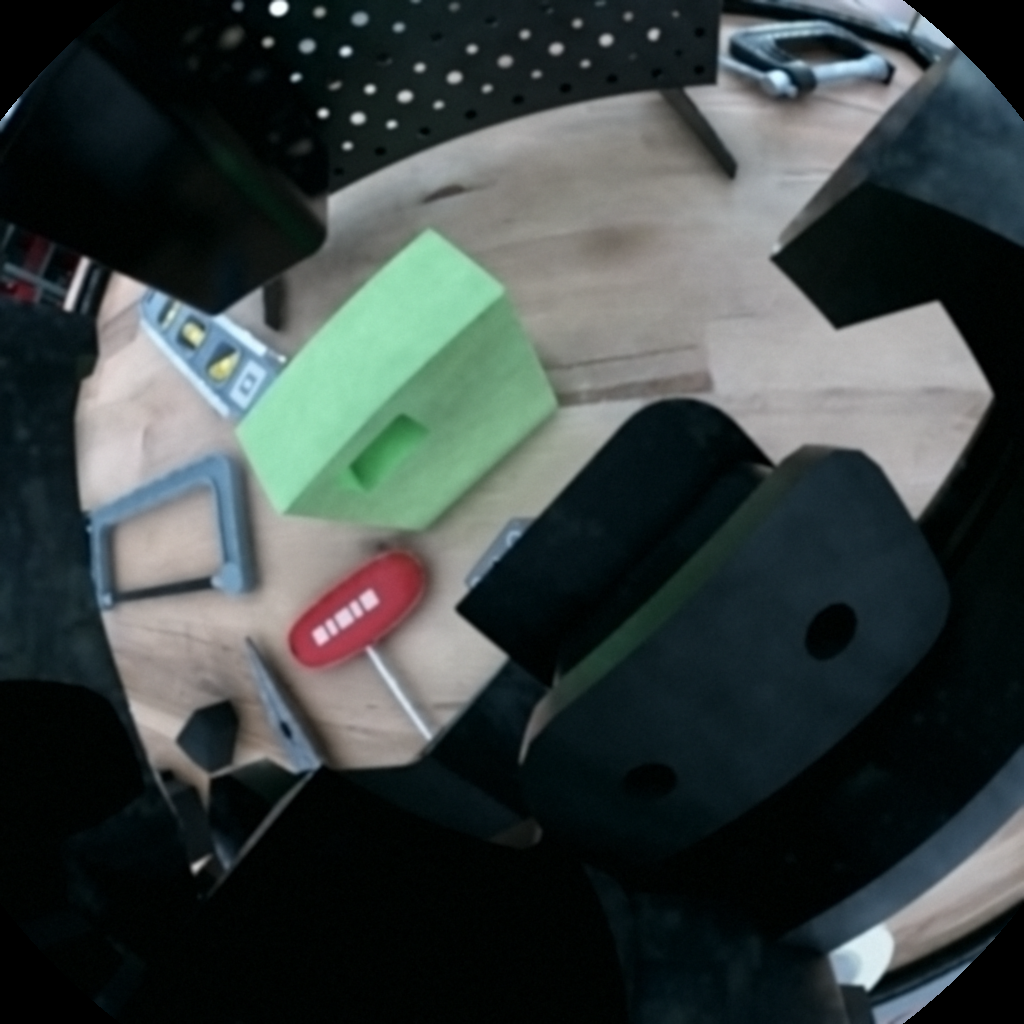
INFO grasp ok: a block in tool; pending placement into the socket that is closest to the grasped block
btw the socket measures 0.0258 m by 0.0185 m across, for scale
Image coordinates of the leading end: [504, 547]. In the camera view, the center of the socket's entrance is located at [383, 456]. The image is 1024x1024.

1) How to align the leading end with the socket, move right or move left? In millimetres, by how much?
left, 10.2 mm
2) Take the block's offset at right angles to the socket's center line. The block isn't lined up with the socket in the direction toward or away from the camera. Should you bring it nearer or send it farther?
Nearer
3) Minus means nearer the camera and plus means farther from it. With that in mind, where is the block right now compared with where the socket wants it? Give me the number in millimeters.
+13.9 mm
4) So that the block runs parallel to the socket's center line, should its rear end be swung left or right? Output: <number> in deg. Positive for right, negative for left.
0
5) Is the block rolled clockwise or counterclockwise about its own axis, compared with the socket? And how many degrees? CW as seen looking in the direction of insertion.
counterclockwise, 20 deg
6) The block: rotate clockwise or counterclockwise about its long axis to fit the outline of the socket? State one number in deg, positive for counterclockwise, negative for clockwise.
-20
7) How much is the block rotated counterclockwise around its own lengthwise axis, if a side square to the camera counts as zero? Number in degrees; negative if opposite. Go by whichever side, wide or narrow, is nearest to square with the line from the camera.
31
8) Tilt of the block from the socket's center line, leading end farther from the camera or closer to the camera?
farther
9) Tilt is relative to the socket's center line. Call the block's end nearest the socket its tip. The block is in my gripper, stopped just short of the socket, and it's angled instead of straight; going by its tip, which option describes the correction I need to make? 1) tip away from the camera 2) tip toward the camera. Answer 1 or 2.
2
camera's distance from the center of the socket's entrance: 11.9 cm
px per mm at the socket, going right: 3.8
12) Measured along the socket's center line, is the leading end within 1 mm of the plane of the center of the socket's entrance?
no
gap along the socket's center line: 36.8 mm
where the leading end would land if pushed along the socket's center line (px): [425, 451]
